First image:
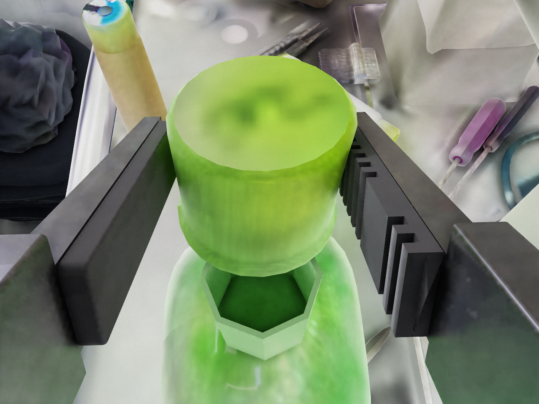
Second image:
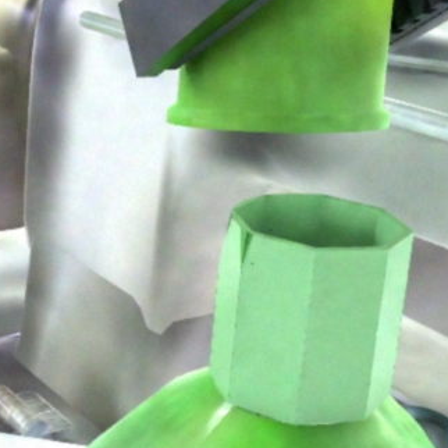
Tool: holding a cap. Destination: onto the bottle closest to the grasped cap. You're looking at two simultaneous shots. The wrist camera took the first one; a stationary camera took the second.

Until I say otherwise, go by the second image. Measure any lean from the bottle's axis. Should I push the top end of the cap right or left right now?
Right
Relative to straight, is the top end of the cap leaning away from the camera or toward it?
It leans 6 degrees away from the camera.
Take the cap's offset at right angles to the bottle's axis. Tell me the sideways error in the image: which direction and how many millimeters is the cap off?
Left, 8.6 mm
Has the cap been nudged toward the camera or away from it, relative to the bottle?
Away from it
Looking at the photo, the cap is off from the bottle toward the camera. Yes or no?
No
